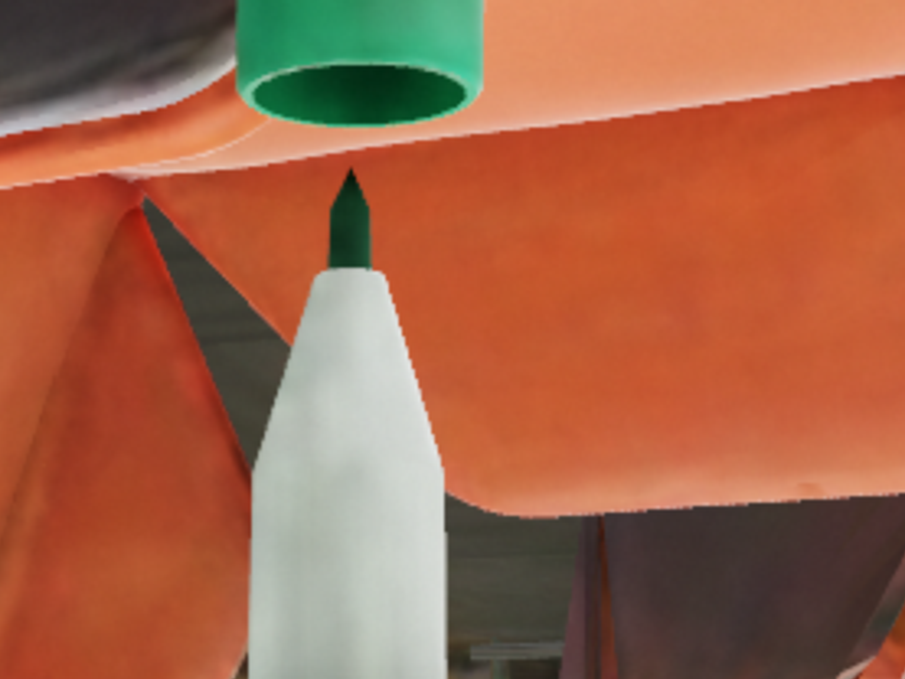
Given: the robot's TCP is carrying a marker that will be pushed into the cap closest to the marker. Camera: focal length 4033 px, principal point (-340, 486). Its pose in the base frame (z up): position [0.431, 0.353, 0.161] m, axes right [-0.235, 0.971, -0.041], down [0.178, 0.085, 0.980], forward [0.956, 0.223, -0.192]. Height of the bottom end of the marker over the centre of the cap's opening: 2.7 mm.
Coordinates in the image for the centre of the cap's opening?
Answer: (359, 95)
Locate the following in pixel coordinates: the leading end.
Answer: (350, 166)
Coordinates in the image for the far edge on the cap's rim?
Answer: (358, 125)
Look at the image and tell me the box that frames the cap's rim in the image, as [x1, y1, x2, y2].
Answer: [253, 63, 466, 125]
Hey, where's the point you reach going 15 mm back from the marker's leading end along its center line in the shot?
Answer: (347, 497)
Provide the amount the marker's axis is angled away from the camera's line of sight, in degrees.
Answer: 75
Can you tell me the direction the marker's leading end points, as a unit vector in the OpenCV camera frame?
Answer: [0.04, -0.98, 0.18]
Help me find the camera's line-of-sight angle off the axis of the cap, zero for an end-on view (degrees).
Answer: 73
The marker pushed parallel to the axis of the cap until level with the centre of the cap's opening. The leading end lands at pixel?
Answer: (351, 107)
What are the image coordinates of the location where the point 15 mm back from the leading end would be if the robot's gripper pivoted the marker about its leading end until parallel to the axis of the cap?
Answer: (347, 496)
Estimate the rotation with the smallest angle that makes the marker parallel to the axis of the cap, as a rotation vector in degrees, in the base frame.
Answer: [0, -1, 0]
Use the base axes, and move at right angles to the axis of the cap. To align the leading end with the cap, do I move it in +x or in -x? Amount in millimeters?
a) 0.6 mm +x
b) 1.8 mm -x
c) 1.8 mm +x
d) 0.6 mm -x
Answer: b
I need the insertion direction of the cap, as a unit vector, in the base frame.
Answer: [0.00, 0.00, -1.00]
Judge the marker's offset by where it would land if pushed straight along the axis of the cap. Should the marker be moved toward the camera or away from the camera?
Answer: toward the camera
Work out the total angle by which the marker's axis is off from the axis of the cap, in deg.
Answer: 1
